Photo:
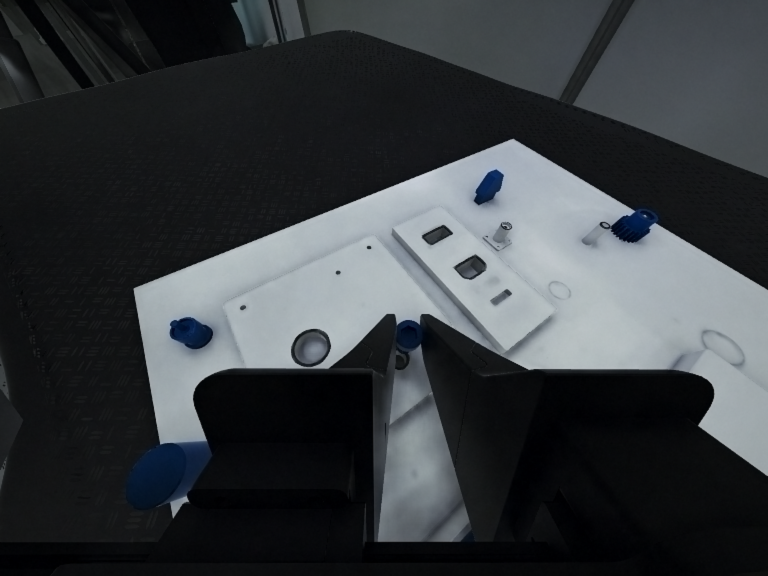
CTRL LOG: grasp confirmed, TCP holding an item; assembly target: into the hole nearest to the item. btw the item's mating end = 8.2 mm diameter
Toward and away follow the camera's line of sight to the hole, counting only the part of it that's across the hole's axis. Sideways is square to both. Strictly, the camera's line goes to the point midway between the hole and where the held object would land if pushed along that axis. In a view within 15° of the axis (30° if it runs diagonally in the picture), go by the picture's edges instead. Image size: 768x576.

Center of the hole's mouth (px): [398, 358]
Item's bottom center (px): [403, 346]
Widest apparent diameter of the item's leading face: 16 px
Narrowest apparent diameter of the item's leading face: 15 px
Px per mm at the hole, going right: 1.8
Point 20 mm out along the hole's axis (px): [402, 347]
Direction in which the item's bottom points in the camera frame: [-0.01, 0.42, 0.91]
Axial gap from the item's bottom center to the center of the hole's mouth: 6.3 mm
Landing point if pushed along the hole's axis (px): [402, 349]
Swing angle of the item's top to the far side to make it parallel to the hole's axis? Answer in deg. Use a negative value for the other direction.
6.4
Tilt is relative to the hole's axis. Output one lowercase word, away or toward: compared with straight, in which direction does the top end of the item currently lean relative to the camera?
toward
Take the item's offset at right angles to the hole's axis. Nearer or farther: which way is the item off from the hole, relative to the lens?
Farther
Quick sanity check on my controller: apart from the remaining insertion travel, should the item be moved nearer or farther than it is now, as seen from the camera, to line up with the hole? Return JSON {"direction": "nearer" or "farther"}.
{"direction": "nearer"}
